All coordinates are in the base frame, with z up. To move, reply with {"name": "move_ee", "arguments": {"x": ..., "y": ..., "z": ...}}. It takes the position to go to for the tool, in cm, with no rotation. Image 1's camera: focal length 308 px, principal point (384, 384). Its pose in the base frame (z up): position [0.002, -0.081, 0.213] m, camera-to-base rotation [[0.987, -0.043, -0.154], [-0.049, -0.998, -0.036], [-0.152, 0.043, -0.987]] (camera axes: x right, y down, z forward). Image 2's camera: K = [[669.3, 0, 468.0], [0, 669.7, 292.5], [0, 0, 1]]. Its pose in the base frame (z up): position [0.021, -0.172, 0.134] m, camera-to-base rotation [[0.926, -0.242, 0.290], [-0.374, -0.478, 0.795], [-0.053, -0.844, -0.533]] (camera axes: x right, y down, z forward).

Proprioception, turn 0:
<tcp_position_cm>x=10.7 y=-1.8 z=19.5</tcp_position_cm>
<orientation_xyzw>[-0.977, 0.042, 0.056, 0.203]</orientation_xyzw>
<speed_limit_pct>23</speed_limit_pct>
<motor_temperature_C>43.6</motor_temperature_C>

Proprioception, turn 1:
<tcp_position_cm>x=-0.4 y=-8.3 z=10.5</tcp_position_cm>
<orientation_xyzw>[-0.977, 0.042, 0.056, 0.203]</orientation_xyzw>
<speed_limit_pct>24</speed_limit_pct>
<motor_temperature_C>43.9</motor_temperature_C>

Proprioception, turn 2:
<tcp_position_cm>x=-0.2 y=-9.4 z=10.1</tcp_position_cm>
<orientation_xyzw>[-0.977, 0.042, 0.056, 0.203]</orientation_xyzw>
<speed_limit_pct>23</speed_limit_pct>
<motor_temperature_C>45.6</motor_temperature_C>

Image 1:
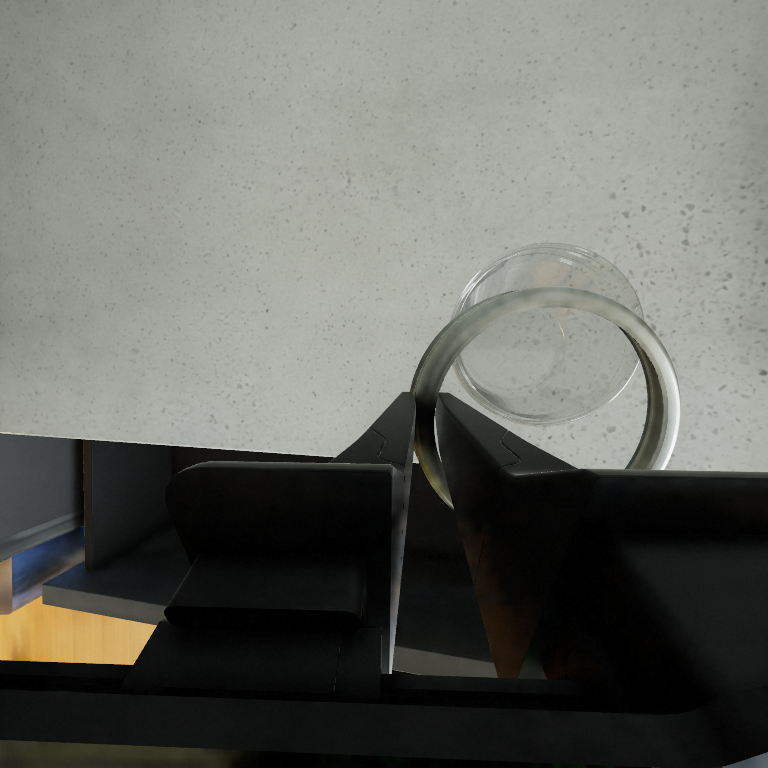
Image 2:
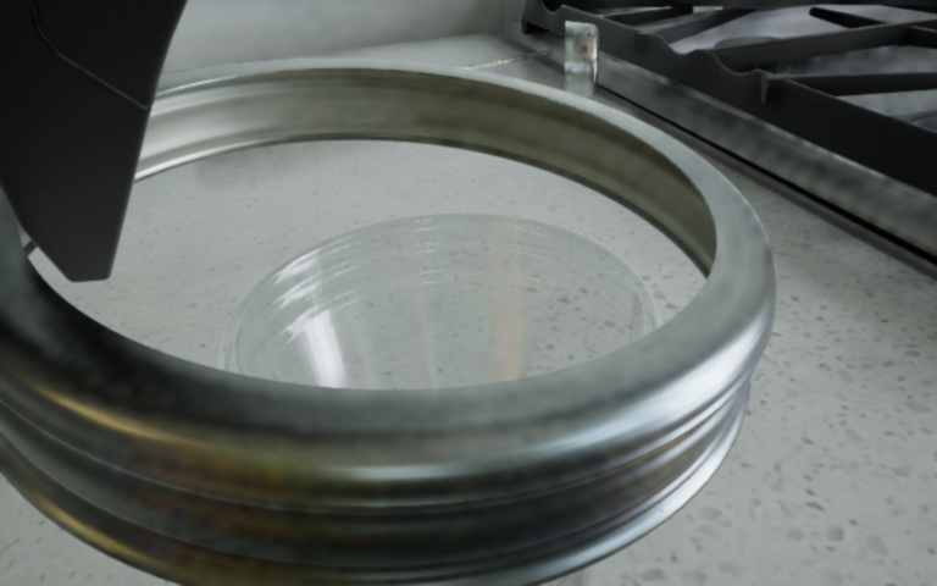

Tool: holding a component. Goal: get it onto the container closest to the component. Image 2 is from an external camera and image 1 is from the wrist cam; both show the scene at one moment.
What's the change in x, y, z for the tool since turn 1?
x=0.2 y=-1.1 z=-0.4

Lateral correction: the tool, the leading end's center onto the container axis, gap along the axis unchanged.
{"name": "move_ee", "arguments": {"x": 1.4, "y": -6.3, "z": 10.1}}
